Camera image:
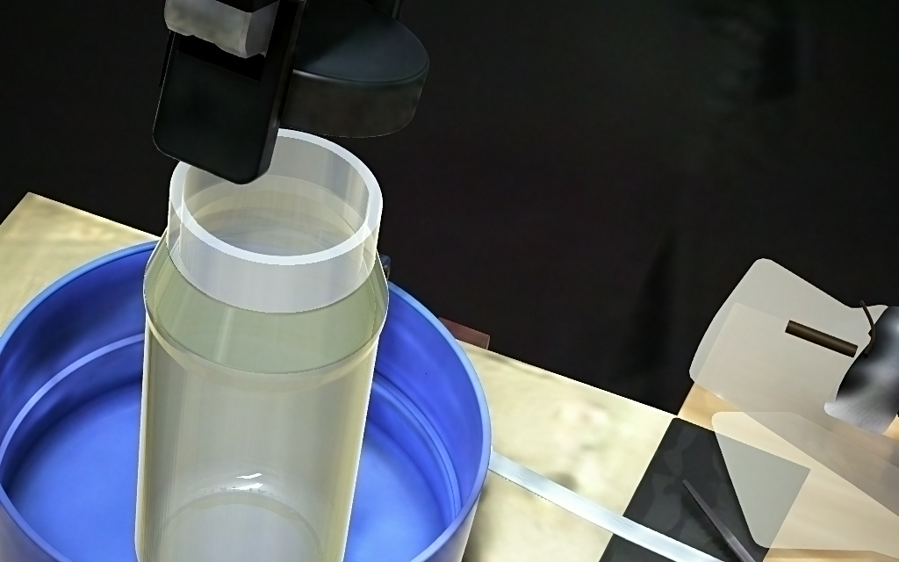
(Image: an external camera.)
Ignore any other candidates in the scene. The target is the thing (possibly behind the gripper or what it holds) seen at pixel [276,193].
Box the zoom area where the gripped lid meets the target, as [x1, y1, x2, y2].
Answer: [110, 0, 520, 410]
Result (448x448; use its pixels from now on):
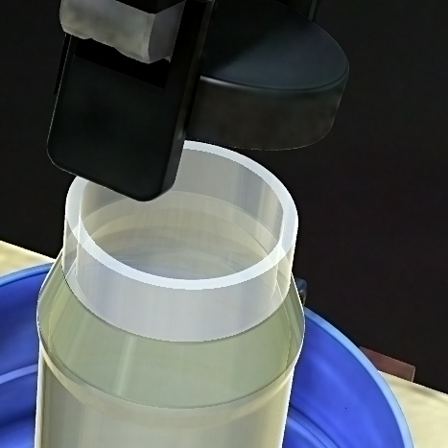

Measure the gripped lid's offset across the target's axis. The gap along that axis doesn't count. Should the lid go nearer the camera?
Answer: Yes

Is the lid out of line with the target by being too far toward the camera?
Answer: No

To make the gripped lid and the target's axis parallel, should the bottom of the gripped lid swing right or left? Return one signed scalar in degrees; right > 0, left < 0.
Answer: 10

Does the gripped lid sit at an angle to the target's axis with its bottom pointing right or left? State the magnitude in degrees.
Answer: Left, 10°

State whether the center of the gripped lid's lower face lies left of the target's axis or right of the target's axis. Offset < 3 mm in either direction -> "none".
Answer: none

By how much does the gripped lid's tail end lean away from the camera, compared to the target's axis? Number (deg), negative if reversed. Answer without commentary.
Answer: 14
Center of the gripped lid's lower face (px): (198, 83)
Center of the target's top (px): (182, 211)
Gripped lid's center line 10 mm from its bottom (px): (214, 32)
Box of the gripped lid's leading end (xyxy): [61, 20, 331, 151]
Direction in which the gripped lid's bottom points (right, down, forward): [-0.30, 0.85, 0.44]
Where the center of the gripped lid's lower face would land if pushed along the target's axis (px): (194, 126)
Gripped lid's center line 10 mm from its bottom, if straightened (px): (203, 37)
